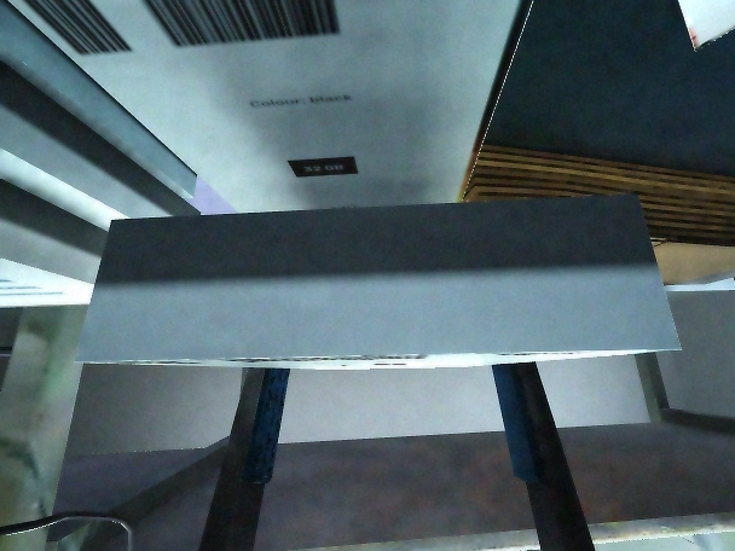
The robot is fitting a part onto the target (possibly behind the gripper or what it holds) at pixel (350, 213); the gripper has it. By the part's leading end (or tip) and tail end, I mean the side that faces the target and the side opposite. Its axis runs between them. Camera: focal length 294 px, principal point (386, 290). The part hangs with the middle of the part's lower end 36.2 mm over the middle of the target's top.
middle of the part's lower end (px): (388, 306)
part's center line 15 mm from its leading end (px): (388, 342)
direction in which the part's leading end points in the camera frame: [-0.02, -0.96, 0.27]
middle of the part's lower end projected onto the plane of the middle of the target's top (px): (385, 226)
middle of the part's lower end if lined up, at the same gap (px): (351, 300)
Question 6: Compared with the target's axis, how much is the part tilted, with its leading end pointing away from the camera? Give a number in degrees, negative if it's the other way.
1
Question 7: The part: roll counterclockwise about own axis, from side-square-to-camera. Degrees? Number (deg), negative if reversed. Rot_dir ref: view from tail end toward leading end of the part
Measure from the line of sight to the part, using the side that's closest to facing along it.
3
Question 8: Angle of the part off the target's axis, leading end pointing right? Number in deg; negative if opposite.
1
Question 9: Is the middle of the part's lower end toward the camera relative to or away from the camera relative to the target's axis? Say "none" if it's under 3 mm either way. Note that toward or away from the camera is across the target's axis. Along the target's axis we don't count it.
away
